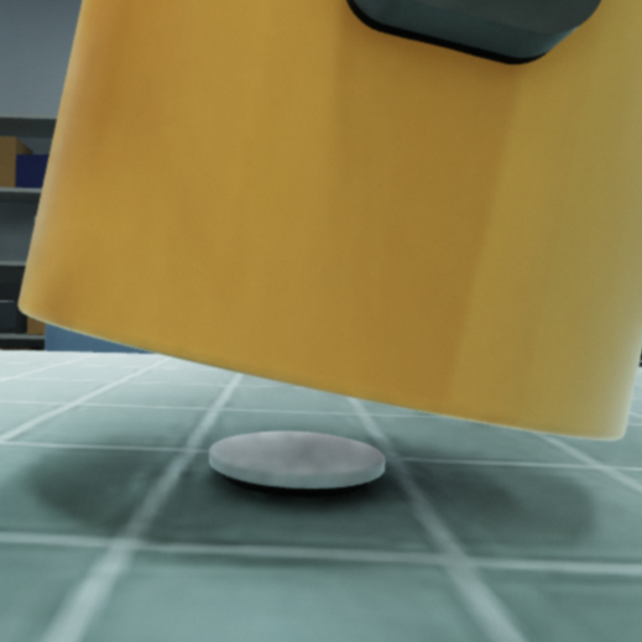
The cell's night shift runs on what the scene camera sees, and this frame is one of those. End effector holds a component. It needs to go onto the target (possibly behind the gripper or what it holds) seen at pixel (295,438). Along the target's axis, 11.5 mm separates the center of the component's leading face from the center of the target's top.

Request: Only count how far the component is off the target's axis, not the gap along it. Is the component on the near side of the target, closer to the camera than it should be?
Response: No
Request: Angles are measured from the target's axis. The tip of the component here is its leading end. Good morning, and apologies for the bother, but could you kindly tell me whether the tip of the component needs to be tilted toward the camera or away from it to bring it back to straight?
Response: Away
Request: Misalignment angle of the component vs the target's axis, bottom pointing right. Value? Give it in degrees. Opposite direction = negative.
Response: -10
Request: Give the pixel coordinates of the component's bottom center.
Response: [304, 367]
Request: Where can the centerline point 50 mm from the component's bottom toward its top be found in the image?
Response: [364, 81]
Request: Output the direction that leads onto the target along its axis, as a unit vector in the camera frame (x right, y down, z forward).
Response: [-0.03, 1.00, 0.03]
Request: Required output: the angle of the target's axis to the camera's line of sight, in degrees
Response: 78°
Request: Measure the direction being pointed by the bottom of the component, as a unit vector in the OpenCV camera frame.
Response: [-0.20, 0.98, -0.01]
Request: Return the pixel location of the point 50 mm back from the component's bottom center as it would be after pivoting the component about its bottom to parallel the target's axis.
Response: [313, 71]
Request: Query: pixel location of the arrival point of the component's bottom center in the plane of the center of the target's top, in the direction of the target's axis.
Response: [303, 434]
